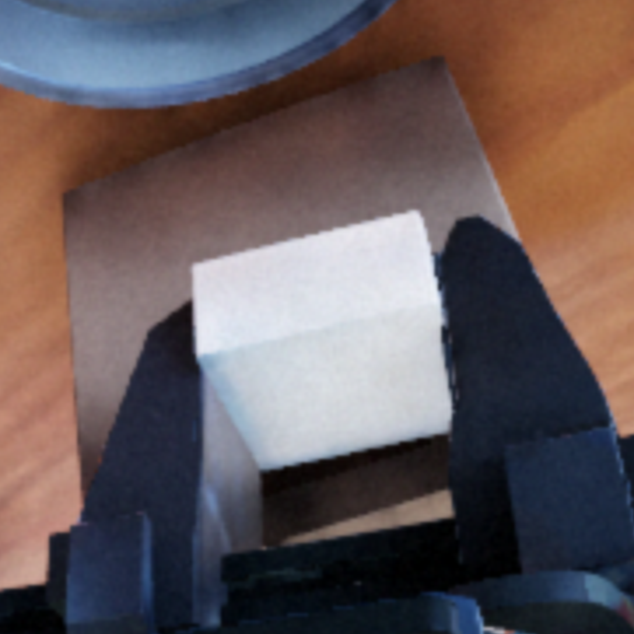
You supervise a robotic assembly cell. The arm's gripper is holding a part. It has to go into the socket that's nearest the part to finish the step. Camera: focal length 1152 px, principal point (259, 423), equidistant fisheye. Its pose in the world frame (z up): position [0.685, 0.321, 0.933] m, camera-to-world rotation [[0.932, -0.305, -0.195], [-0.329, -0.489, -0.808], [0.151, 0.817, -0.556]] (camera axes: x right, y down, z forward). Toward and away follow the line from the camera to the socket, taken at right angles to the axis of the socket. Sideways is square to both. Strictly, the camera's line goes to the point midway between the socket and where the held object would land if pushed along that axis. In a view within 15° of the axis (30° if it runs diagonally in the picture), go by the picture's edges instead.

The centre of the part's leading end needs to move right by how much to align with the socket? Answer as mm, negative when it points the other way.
-6.9
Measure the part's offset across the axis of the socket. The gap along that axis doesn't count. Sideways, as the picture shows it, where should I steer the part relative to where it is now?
Further left
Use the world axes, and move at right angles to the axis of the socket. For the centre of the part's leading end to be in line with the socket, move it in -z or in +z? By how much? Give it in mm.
+z, 0.4 mm
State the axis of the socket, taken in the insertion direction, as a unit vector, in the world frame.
[0.00, -1.00, 0.00]
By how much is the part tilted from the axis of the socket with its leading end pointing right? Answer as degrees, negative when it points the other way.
-3
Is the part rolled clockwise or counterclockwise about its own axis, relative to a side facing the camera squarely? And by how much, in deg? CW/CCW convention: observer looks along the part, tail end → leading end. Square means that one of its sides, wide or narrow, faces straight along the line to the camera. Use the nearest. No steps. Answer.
clockwise, 11°
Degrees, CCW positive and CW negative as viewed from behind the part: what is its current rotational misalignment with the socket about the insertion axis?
-5°
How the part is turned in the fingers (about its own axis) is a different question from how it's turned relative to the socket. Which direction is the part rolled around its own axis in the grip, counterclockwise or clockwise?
counterclockwise
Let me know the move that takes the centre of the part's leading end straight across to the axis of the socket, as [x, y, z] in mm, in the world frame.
[-7.0, 0.0, 0.4]
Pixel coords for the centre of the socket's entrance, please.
(317, 430)
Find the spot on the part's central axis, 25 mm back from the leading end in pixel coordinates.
(317, 302)
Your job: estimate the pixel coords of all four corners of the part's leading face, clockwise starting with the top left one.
(253, 385), (453, 340), (471, 428), (260, 472)
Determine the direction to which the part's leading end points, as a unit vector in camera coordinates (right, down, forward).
[0.28, 0.52, 0.81]
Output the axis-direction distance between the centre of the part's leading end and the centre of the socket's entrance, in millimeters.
2.1 mm
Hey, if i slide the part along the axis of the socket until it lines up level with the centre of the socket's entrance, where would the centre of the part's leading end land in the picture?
(362, 413)
